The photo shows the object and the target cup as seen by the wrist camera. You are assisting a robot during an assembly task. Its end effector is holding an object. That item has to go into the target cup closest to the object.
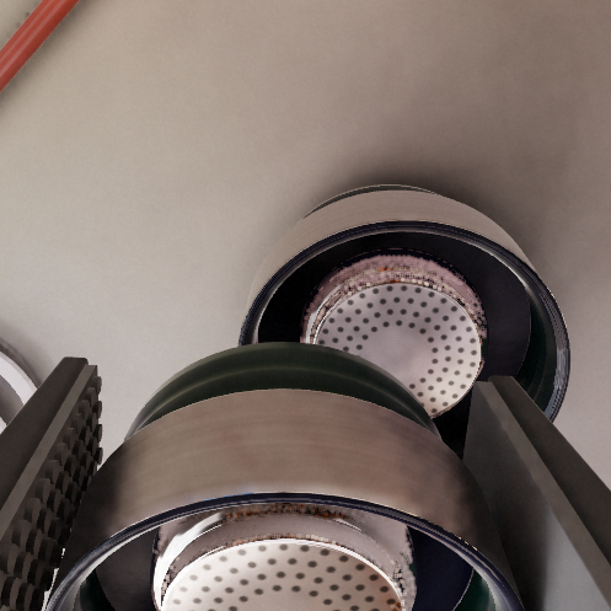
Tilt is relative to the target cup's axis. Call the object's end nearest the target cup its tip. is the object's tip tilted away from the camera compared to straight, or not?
no
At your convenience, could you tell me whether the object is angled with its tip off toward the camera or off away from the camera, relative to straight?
Toward
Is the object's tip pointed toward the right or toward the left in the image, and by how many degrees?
Toward the left, 3°
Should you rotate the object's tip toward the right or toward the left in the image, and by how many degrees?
Toward the right, 3°
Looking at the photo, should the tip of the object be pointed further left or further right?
It should be pointed further right.
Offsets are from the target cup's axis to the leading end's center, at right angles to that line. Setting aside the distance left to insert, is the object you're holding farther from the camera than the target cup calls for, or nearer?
Farther
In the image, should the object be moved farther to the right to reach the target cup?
Yes
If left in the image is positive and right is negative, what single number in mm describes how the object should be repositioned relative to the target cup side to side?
-23.8 mm
